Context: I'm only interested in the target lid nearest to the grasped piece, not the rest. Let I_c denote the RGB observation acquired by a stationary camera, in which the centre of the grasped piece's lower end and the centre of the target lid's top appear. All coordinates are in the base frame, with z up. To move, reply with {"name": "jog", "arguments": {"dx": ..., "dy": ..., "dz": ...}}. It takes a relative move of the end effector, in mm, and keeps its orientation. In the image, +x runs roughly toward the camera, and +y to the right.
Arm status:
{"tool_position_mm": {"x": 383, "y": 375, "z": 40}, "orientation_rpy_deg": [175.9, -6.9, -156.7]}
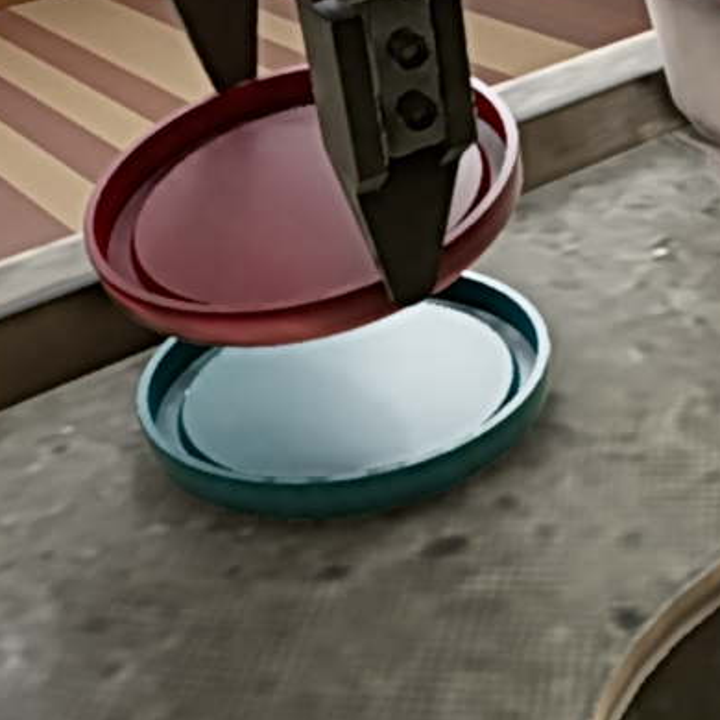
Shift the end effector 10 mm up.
{"name": "jog", "arguments": {"dx": 0, "dy": 0, "dz": 10}}
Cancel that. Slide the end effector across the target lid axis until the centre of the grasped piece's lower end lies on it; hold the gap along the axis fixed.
{"name": "jog", "arguments": {"dx": 0, "dy": 2, "dz": 0}}
